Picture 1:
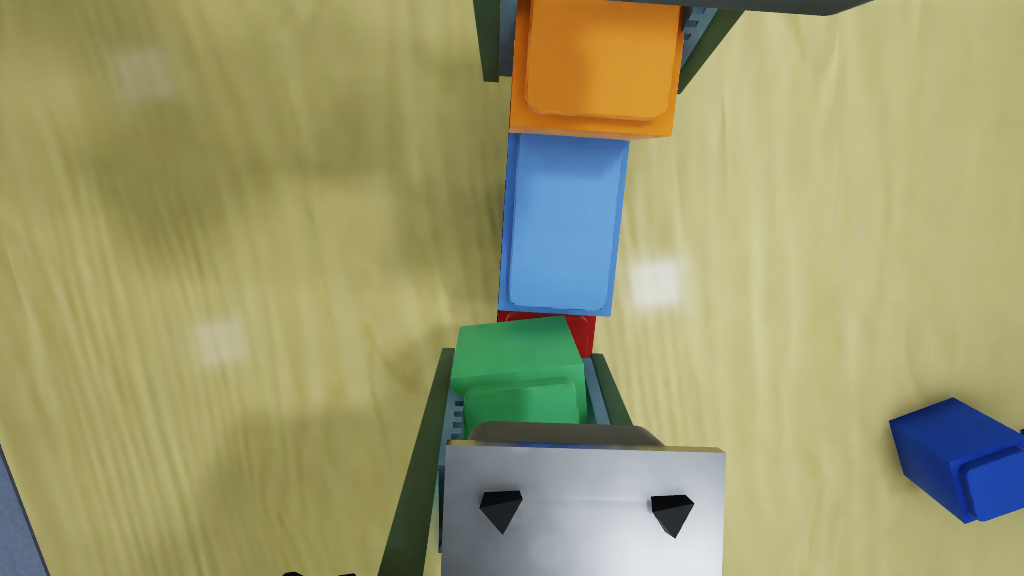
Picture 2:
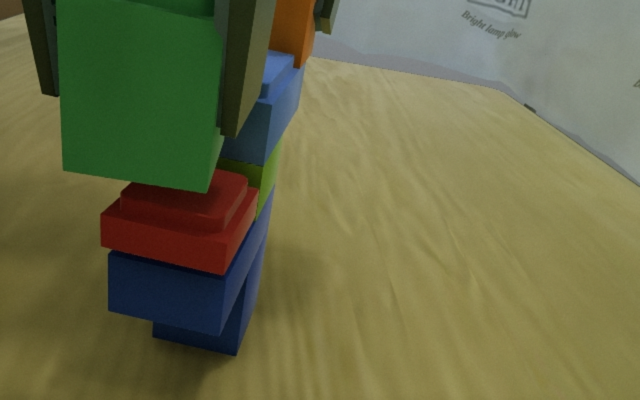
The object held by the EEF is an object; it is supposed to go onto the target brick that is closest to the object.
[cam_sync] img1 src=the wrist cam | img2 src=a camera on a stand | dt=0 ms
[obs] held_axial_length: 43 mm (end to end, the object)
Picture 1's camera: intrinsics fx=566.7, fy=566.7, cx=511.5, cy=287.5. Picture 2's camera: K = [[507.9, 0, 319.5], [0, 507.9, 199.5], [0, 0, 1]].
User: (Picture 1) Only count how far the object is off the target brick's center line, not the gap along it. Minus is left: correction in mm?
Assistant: 9 mm

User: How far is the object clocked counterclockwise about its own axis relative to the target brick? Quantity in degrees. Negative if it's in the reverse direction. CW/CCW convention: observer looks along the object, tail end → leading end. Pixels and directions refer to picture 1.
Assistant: 10

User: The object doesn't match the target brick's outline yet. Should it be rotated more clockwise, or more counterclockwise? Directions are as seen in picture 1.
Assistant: It should be rotated more clockwise.

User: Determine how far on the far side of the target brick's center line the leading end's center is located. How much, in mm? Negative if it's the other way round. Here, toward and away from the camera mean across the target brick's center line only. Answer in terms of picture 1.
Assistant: 0

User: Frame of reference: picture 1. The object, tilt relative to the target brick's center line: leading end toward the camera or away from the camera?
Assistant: Toward

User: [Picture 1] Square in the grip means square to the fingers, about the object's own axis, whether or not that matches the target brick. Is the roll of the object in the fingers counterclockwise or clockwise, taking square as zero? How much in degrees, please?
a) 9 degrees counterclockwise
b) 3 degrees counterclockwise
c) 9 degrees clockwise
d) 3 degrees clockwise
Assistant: a
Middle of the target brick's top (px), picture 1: (545, 356)
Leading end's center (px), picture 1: (517, 369)
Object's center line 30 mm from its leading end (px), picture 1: (521, 414)
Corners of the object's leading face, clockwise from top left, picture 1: (459, 326), (564, 314), (572, 410), (472, 421)
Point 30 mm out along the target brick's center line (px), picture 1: (552, 394)
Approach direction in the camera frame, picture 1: [-0.01, -0.23, 0.97]
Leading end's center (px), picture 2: (153, 154)
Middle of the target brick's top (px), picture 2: (188, 184)
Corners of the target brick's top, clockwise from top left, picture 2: (114, 194), (160, 154), (251, 175), (222, 219)
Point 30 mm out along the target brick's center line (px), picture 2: (197, 72)
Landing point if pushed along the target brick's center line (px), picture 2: (152, 179)
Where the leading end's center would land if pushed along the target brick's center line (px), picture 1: (516, 360)

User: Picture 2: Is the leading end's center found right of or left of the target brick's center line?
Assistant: Left

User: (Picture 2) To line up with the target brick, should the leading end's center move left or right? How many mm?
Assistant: Right, 9 mm
